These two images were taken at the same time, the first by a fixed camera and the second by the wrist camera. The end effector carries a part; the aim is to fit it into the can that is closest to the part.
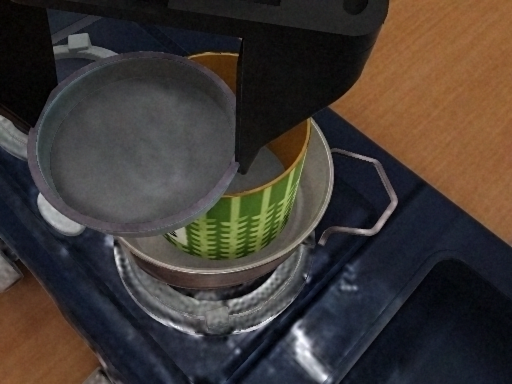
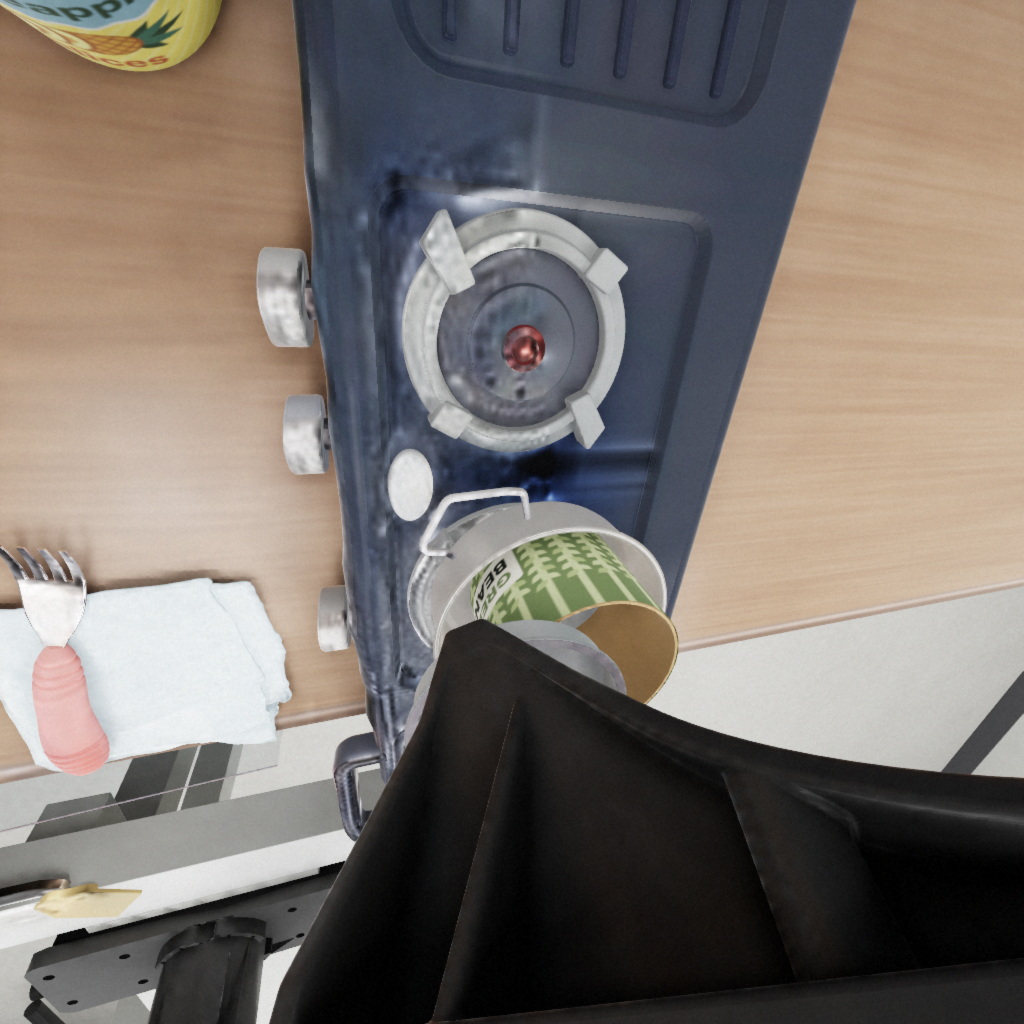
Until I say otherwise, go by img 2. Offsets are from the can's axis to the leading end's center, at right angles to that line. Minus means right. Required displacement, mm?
-25 mm
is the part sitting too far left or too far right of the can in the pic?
too far left
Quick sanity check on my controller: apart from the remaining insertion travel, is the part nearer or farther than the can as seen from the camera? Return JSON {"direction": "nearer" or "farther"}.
{"direction": "nearer"}
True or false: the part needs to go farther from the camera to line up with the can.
True
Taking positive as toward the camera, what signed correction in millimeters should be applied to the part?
-15 mm
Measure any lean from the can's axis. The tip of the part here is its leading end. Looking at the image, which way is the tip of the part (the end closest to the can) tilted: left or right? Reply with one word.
right
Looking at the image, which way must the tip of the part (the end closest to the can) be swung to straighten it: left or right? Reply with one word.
left
